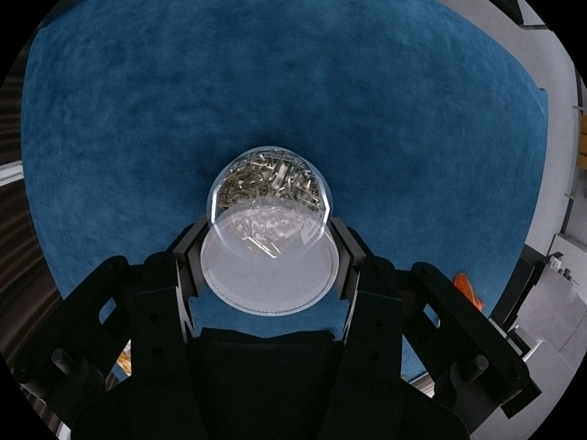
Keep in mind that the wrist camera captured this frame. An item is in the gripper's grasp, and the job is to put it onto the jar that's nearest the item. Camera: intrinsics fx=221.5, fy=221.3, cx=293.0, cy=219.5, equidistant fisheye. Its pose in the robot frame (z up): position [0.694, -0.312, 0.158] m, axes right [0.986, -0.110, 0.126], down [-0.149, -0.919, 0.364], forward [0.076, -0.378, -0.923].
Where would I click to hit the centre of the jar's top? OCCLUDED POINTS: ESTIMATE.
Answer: (270, 214)
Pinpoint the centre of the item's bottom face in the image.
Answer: (269, 259)
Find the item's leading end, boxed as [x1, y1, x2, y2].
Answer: [205, 197, 334, 303]
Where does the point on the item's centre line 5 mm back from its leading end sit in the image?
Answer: (269, 266)
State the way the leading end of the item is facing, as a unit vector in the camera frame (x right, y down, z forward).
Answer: [-0.06, -0.43, 0.90]
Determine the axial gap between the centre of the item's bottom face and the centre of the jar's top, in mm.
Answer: 4.4 mm
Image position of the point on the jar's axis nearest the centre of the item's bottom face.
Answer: (270, 218)
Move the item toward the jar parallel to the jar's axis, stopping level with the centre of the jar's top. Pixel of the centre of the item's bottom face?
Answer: (269, 253)
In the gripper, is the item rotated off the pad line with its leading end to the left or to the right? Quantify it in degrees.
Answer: 0 deg
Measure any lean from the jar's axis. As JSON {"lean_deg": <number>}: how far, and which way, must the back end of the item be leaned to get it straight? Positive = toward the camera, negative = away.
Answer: {"lean_deg": 4}
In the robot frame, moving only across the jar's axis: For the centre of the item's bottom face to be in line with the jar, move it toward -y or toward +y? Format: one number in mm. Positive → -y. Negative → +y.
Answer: -18.6
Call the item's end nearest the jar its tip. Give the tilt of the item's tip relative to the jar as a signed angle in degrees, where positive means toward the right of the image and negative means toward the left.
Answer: +4°
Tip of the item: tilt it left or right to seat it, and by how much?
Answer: Left by 4°
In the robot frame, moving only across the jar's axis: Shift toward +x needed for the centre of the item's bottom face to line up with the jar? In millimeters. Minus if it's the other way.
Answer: +3.3
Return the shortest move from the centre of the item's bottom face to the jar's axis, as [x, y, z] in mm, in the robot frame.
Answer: [3.3, 18.6, 0.0]
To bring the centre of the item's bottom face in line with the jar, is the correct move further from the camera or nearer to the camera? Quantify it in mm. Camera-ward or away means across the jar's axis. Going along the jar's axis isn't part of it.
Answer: nearer, 18.9 mm
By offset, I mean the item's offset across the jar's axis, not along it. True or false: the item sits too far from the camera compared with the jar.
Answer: True
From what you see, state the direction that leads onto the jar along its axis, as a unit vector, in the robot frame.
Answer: [0.00, 0.00, -1.00]
